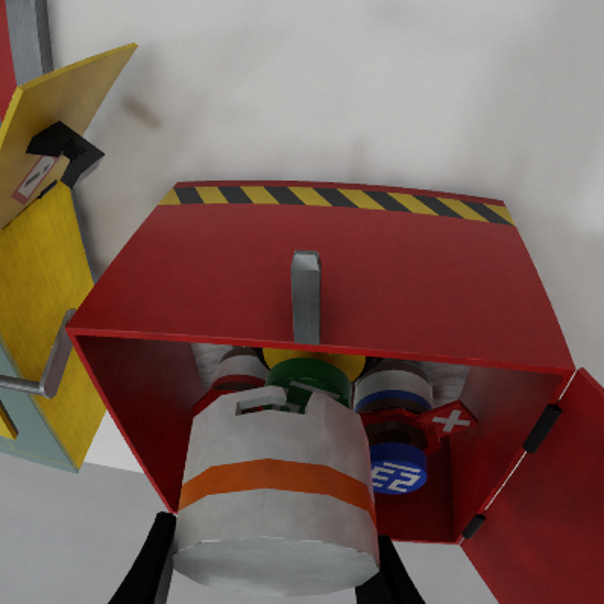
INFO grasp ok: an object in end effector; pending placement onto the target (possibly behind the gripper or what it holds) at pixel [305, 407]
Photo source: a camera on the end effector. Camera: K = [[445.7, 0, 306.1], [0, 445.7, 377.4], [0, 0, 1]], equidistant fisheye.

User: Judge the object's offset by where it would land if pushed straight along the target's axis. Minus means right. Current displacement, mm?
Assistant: 7 mm
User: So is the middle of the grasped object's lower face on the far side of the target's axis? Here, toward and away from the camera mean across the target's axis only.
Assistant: Yes
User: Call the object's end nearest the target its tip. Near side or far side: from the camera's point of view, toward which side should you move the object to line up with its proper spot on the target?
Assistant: Near side
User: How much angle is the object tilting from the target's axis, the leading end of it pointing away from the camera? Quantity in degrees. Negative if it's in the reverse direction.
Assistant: 1
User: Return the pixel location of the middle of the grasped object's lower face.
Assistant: (278, 443)
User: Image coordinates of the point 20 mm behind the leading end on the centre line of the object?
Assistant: (277, 492)
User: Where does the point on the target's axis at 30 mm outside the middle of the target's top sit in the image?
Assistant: (293, 479)
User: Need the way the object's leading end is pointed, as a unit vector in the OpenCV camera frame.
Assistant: [-0.01, -0.75, 0.66]
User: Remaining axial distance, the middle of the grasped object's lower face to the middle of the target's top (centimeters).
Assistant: 1.4 cm
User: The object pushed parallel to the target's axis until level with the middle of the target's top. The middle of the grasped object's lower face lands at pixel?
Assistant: (285, 412)
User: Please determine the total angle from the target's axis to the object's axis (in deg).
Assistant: 8
